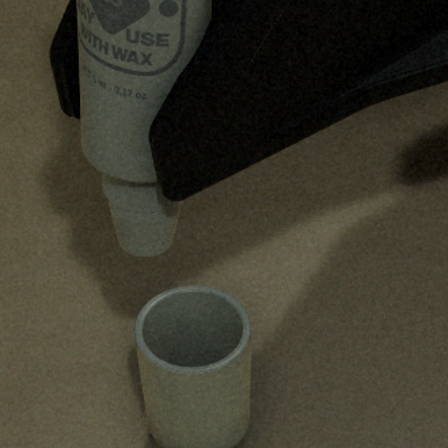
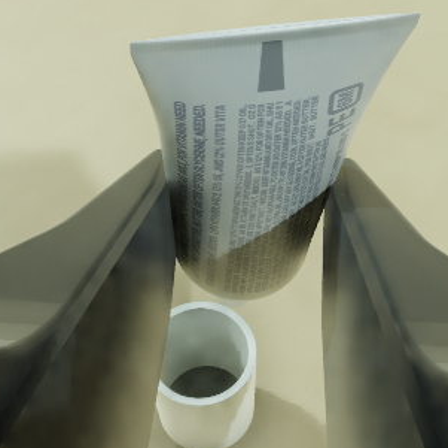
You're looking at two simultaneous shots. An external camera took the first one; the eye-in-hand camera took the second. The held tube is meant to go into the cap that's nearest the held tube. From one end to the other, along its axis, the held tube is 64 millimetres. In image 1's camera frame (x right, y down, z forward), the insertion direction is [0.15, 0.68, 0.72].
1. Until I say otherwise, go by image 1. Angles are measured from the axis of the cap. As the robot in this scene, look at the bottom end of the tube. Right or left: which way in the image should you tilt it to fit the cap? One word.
right
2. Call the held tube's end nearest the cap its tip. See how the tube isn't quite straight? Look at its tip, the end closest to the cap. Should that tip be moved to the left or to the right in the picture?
Right
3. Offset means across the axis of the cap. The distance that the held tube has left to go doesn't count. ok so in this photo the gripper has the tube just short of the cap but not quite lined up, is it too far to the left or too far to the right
too far to the left
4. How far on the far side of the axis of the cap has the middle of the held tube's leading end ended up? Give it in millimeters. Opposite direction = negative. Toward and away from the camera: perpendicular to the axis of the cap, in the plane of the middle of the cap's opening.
2.1
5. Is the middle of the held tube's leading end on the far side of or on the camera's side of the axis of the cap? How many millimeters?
far side, 2.1 mm
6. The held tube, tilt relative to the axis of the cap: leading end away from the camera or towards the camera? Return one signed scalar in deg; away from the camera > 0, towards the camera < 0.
-8
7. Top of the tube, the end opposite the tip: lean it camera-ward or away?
Camera-ward
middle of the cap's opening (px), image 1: [192, 328]
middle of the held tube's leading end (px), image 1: [145, 243]
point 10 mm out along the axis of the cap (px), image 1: [188, 277]
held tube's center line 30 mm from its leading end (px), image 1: [144, 49]
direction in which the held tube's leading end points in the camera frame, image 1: [0.08, 0.78, 0.62]
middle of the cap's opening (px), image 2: [200, 352]
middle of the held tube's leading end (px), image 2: [234, 282]
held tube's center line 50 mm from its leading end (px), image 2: [262, 102]
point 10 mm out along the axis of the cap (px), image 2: [196, 318]
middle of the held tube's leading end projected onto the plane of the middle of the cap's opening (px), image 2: [236, 334]
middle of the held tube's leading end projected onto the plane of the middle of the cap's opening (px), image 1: [152, 319]
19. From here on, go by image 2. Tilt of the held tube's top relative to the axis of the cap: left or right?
right
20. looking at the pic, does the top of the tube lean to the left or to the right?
right
